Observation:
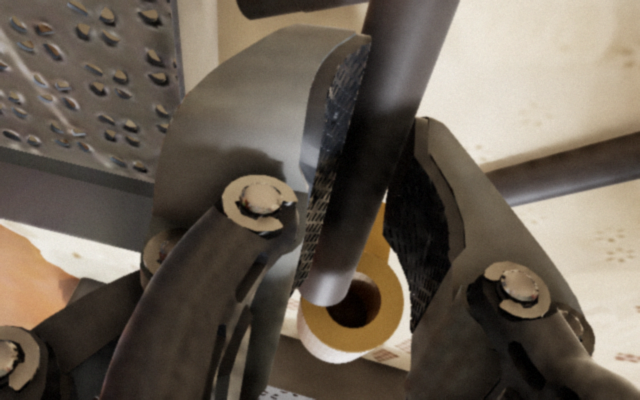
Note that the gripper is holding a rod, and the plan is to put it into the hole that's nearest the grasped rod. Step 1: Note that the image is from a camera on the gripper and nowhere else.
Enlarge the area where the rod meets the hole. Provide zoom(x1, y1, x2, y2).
zoom(190, 120, 420, 350)
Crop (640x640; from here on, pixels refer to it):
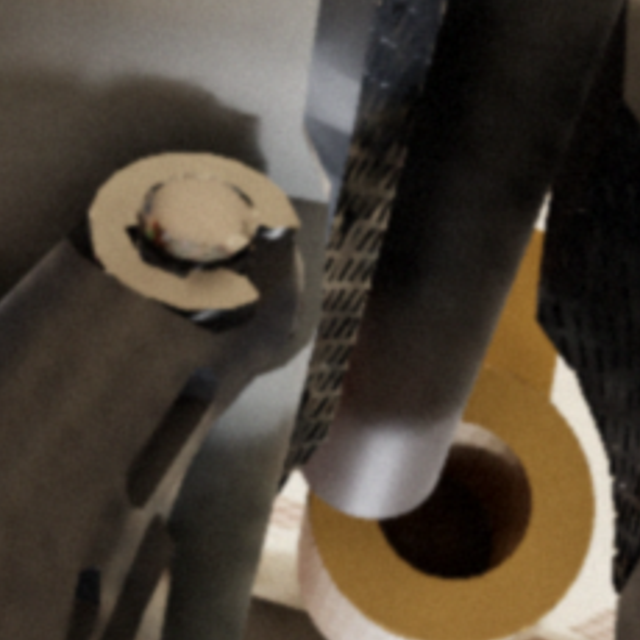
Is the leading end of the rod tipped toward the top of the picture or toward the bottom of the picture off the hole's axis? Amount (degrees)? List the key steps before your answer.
Leading end at [367, 457]
50 mm back along its center line: [488, 81]
If it were straight, that would be at [416, 322]
The difference has a component of 261.2 px toward the top of the picture
At about 13.68 px/mm, that's 261.2 / 13.68 = 19.1 mm
Its back end leans asin(19.1 / 50) = 22° that way, so its leading end points toward the bottom of the picture
Answer: down, 22°
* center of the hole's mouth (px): [453, 499]
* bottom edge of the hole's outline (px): [454, 580]
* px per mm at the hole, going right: 10.1
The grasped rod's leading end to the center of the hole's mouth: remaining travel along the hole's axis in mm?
Can't tell exactly from nearly end-on: roughly 0 to 11 mm. A side view would help.
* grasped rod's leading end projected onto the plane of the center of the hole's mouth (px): [361, 472]
